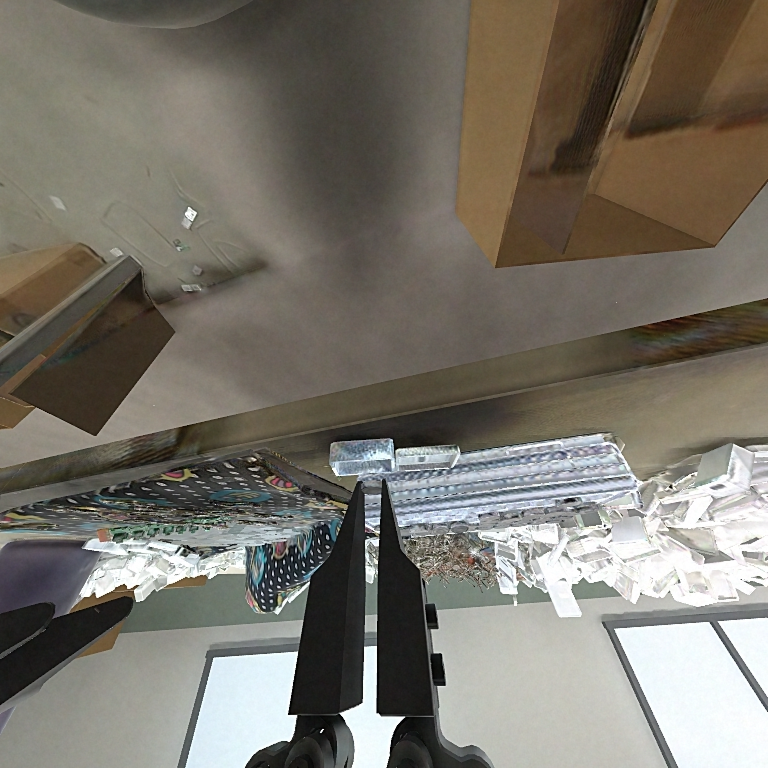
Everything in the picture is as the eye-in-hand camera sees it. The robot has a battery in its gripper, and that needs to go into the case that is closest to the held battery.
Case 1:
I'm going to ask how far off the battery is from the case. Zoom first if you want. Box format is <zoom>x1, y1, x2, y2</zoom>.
<zoom>320, 420, 440, 540</zoom>
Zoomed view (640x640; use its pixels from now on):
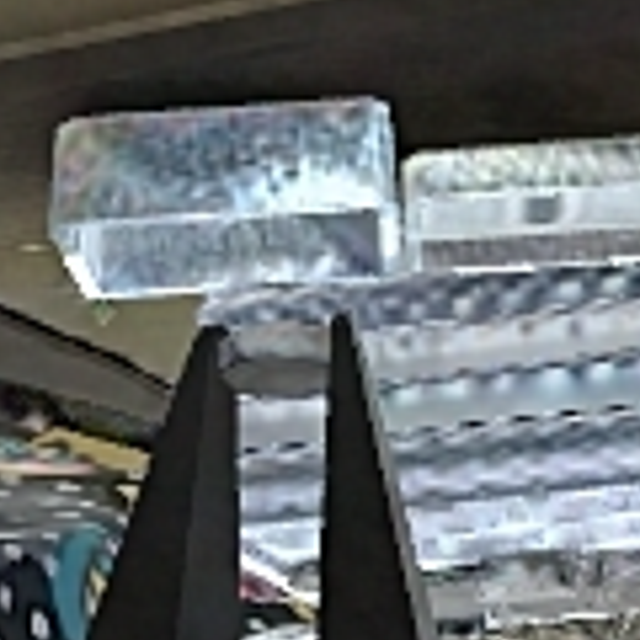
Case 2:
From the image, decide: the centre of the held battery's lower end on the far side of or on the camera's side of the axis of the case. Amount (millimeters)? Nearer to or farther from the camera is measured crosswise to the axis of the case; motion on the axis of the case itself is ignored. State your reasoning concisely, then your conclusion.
Leading end at x=286, y=338, case at x=233, y=253
Gap along the axis ≈ 5.8 mm
Pushed straight in, it lands at x=284, y=267
Its miss has a component of 16.9 px away from the camera
Scale that way ≈ 4.2 px/mm
Offset = 16.9 / 4.2 = 4.0 mm
Answer: Far side, 4.0 mm
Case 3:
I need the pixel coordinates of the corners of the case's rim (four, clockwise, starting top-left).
x=64, y=229, x=381, y=207, x=383, y=274, x=100, y=294
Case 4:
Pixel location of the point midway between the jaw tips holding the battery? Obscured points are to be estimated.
x=283, y=312
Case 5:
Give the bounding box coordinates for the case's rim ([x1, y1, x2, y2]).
[64, 207, 383, 294]
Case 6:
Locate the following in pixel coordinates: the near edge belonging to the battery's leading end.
x=286, y=314
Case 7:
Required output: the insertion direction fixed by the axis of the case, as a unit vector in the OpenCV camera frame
[-0.06, -0.78, 0.62]
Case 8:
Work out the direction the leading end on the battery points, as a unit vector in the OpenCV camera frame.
[-0.05, -0.76, 0.65]
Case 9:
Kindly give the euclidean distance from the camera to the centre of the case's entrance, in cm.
11.3 cm
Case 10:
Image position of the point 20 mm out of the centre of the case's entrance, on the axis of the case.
x=235, y=526
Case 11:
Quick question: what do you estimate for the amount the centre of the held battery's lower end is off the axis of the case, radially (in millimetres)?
5.8 mm
